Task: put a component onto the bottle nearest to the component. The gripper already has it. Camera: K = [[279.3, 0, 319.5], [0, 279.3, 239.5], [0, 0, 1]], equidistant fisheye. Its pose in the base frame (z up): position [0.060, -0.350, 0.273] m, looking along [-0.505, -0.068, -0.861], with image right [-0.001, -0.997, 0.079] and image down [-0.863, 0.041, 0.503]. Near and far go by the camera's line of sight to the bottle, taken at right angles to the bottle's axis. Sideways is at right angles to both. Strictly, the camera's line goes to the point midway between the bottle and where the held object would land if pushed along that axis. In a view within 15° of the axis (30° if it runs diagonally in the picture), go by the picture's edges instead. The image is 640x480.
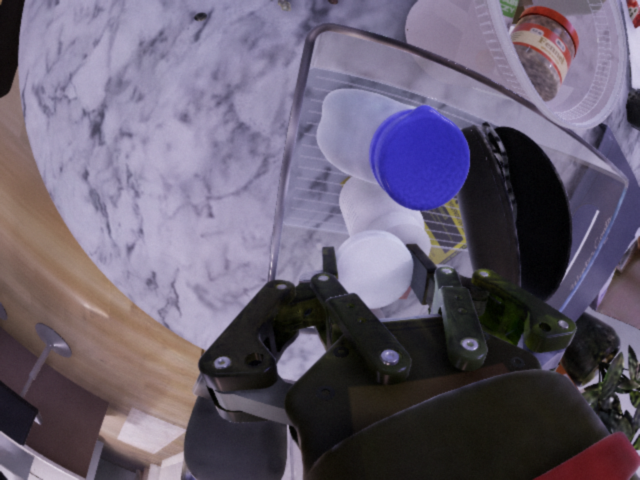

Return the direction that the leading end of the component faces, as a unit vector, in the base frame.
[-0.16, -0.06, -0.99]
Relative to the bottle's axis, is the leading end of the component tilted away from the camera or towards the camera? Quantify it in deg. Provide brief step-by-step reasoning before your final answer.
If it were straight, the component would be seen about 39° from end-on
It's seen about 29° from end-on
Its back end leans 39 - 29 = 10° towards the camera, so its leading end points away from the camera
Final answer: 10° away
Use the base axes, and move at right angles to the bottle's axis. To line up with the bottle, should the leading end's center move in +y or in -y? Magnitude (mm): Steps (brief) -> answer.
Move right ≈ 19.7 mm, along [0.48, -0.88, 0.00]
Move away from the camera ≈ 5.0 mm, along [-0.88, -0.48, 0.00]
y: 19.7 × -0.88 + 5.0 × -0.48 = -19.7 mm
Final answer: 19.7 mm -y
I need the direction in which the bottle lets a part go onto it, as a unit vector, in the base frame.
[0.00, 0.00, -1.00]
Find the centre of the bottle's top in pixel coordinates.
[400, 253]
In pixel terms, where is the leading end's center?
[371, 266]
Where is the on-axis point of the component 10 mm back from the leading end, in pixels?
[374, 274]
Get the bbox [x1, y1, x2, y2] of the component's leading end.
[332, 229, 408, 299]
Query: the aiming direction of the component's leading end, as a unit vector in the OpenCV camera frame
[-0.02, -0.36, 0.93]
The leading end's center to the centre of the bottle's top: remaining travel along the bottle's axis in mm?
5.1 mm
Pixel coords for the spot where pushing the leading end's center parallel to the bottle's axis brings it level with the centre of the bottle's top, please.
[369, 261]
